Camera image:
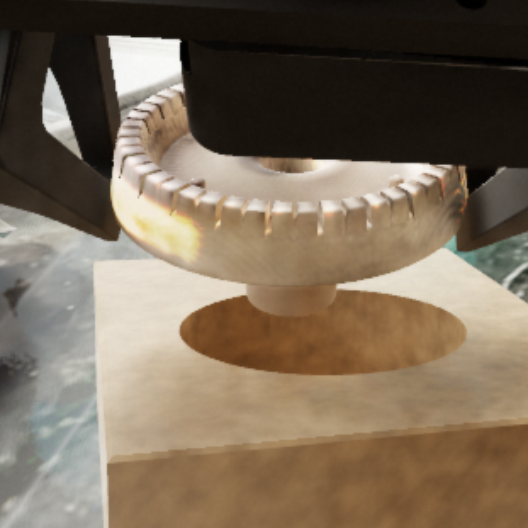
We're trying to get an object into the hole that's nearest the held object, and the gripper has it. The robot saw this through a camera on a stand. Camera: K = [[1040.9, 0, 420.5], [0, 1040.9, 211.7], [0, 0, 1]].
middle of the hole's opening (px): (324, 326)
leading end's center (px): (291, 292)
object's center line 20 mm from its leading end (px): (292, 210)
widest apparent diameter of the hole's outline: 288 px
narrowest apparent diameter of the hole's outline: 86 px
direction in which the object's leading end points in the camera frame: [-0.07, 0.88, 0.48]
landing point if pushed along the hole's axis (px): (291, 325)
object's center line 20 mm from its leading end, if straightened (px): (292, 199)
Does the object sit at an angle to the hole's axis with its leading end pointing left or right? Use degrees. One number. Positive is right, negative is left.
0
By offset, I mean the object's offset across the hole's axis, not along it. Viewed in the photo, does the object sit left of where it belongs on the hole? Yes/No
Yes
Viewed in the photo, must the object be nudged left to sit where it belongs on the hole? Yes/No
No
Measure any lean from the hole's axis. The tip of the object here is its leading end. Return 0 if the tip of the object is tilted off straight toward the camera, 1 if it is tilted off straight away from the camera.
1
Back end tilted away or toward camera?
toward
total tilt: 18°
